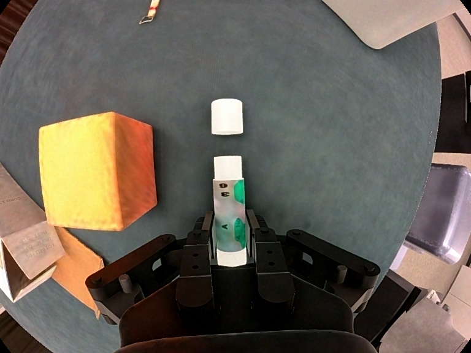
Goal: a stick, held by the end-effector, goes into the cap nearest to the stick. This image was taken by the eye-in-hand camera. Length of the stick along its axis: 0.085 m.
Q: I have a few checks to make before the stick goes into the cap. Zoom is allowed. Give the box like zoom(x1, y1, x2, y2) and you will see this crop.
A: zoom(150, 90, 310, 250)
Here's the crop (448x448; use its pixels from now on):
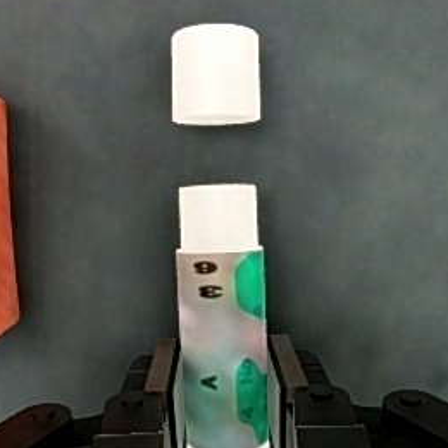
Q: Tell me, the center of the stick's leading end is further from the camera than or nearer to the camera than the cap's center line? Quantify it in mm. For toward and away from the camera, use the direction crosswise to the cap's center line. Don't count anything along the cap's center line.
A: Can't tell exactly from this view: somewhere between 13.0 mm nearer and 3.0 mm further. I'd look again from closer, or from another side.
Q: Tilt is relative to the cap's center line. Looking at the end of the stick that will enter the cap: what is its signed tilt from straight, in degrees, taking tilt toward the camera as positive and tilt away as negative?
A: -3.6°
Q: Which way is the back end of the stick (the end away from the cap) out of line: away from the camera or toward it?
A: Toward it
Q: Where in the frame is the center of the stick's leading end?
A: (217, 187)
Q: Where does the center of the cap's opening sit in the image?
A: (216, 119)
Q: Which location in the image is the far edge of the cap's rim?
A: (216, 124)
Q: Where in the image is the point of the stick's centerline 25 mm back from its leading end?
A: (220, 280)
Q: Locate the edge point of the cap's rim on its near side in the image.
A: (216, 115)
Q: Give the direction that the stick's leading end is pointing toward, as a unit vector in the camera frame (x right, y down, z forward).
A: [-0.04, -1.00, -0.04]
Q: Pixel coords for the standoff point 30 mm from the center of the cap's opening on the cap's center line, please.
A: (219, 230)
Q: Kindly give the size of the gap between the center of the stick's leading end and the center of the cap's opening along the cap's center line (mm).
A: 18.3
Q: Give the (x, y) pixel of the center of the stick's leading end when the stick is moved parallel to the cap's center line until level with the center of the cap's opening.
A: (215, 118)
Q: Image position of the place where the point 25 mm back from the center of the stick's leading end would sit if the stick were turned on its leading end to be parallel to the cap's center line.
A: (219, 280)
